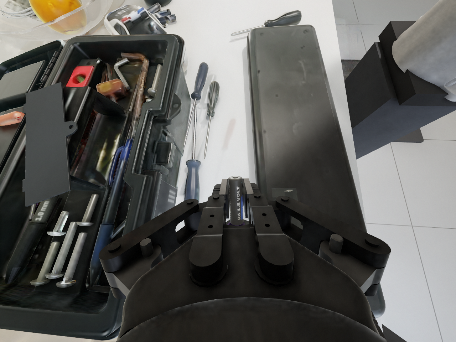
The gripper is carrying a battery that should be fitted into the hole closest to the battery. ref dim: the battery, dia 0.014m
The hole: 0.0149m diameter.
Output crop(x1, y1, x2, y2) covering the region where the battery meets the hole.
crop(190, 150, 290, 250)
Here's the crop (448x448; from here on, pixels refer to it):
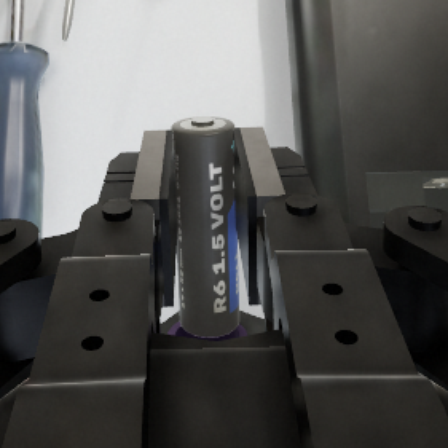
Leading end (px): [209, 322]
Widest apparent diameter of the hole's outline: 65 px
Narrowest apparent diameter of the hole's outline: 36 px
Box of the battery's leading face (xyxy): [179, 307, 239, 339]
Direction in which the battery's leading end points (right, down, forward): [0.04, 0.97, 0.23]
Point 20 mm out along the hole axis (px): [205, 255]
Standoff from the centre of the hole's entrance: 1 mm
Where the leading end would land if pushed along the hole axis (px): [209, 326]
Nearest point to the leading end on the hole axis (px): [207, 331]
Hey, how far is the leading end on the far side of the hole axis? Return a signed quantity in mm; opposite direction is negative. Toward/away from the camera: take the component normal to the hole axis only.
+4
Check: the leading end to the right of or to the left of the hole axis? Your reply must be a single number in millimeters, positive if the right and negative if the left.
+1
